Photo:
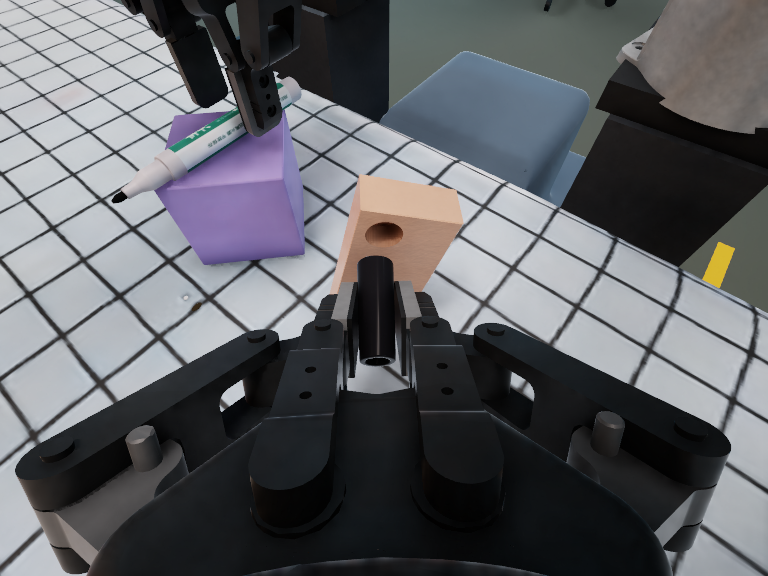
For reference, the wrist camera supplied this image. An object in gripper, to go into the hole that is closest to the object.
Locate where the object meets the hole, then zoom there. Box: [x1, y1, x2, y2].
[250, 150, 500, 400]
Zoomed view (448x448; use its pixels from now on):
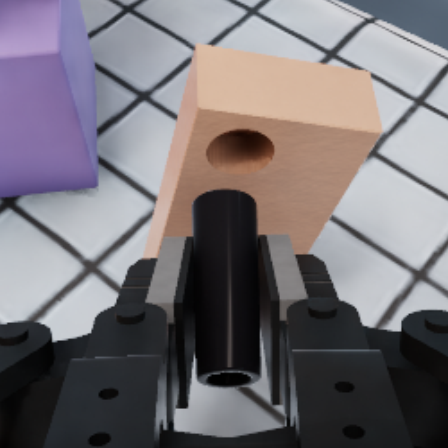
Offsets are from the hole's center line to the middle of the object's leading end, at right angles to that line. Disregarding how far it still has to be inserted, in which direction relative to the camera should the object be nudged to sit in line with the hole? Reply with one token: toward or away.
toward
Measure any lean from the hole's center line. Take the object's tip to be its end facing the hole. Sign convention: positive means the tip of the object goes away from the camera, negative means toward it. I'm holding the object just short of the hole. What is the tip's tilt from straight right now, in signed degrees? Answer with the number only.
-5
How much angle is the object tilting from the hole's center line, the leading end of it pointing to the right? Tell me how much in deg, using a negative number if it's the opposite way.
1
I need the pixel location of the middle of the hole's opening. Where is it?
(240, 152)
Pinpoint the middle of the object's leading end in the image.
(224, 205)
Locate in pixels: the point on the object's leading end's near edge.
(222, 187)
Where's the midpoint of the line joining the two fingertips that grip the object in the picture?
(227, 287)
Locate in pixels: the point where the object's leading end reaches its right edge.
(256, 204)
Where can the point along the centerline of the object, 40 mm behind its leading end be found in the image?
(228, 373)
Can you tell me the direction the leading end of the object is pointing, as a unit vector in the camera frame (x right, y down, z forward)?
[-0.03, -0.88, 0.47]
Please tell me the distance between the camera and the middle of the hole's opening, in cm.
16.3 cm
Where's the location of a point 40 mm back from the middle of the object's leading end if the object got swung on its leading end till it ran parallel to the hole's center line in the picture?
(232, 367)
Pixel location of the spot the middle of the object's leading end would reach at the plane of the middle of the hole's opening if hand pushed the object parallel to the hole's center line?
(222, 165)
